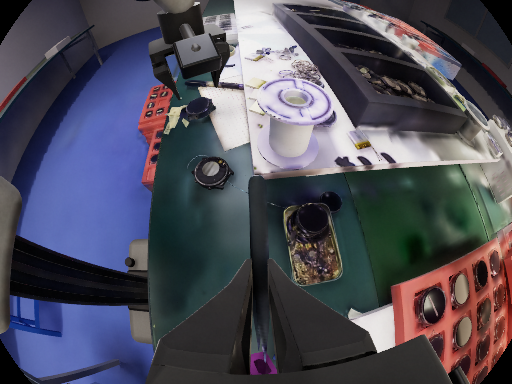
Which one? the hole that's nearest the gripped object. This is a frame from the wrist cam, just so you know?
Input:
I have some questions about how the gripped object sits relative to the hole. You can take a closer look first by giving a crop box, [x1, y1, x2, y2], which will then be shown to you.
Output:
[210, 274, 320, 384]
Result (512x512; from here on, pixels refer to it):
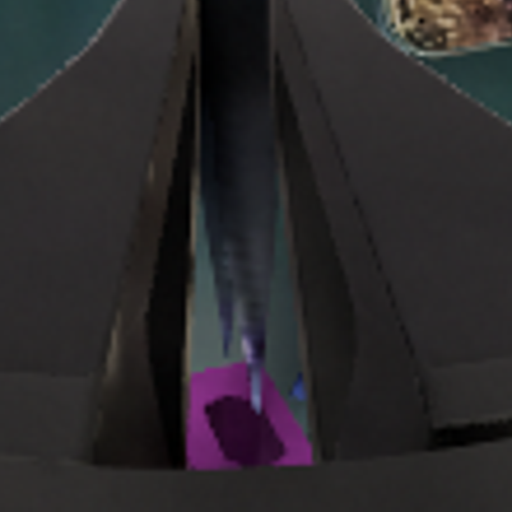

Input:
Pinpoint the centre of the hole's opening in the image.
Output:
[243, 430]

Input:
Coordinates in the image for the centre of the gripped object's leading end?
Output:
[241, 382]

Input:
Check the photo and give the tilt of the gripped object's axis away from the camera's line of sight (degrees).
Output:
34°

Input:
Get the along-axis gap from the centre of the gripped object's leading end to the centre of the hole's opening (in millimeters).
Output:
2.1 mm

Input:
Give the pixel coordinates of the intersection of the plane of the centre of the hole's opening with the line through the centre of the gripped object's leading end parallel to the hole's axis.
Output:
[241, 390]

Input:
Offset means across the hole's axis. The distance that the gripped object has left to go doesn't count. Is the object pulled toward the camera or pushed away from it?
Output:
pushed

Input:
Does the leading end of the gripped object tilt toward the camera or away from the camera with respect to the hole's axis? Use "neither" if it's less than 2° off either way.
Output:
away
